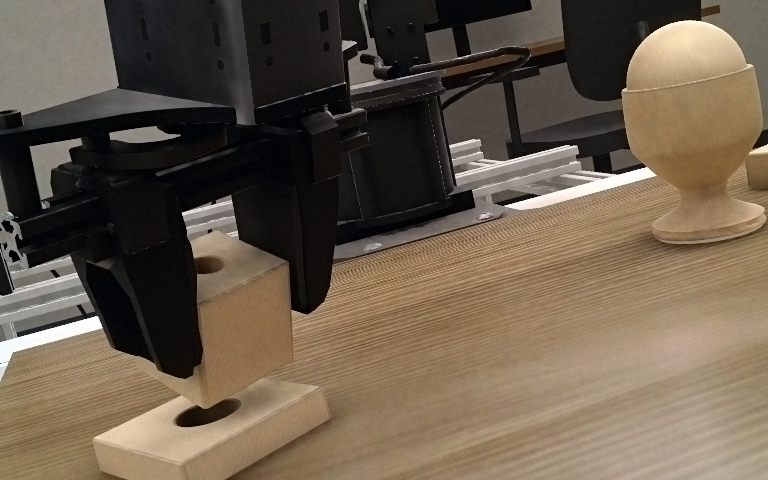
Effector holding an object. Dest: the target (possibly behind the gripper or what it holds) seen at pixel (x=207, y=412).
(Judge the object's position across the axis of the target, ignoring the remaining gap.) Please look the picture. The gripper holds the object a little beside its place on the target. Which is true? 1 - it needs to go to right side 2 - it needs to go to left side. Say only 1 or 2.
2
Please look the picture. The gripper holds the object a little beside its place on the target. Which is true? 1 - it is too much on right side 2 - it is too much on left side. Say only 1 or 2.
1
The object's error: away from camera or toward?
Away from the camera.
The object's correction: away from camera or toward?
Toward the camera.
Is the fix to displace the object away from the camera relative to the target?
No
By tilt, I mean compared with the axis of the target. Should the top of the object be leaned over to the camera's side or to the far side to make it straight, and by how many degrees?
To the far side, 17 degrees.
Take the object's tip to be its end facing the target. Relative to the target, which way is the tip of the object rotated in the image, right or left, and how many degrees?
Left, 8 degrees
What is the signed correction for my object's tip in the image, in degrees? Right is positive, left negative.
8°
